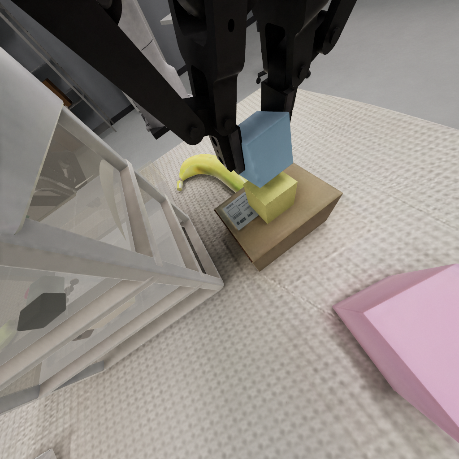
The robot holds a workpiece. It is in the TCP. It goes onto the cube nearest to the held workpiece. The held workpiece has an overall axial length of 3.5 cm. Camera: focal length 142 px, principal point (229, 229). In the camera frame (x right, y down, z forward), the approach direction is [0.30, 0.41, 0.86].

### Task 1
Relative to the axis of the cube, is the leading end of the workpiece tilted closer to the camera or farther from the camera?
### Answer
Closer
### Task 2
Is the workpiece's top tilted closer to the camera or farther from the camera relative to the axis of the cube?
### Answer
Farther
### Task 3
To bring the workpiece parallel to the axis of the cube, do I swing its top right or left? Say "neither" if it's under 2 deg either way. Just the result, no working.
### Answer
Right
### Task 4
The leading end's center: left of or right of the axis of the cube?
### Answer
Left
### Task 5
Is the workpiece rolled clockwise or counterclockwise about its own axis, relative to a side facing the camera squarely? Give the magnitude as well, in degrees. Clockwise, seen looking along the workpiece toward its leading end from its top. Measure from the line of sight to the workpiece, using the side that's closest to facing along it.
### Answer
Counterclockwise, 30 deg
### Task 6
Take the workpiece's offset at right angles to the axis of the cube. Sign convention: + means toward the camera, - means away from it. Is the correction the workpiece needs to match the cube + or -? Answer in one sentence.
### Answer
The correction is +.
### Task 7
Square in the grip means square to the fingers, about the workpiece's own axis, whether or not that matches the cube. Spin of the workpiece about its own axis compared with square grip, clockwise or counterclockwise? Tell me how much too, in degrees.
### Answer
0 deg
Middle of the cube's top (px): (268, 182)
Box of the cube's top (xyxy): [242, 162, 298, 205]
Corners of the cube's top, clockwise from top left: (242, 184), (271, 162), (298, 181), (265, 205)
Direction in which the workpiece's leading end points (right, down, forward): [0.40, 0.54, 0.74]
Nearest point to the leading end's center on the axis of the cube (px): (267, 172)
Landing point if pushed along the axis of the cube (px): (264, 179)
